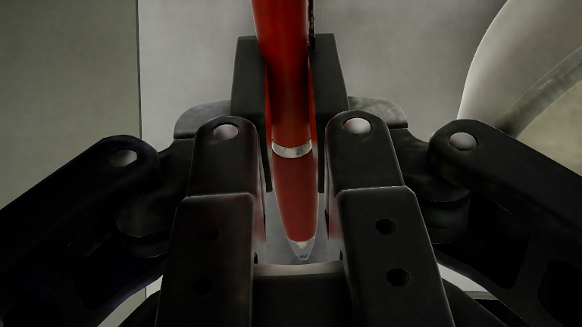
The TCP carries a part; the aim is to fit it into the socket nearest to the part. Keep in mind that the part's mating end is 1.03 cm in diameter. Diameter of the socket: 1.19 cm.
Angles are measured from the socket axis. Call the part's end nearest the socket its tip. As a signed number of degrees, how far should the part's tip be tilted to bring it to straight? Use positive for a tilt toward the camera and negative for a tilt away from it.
-6°
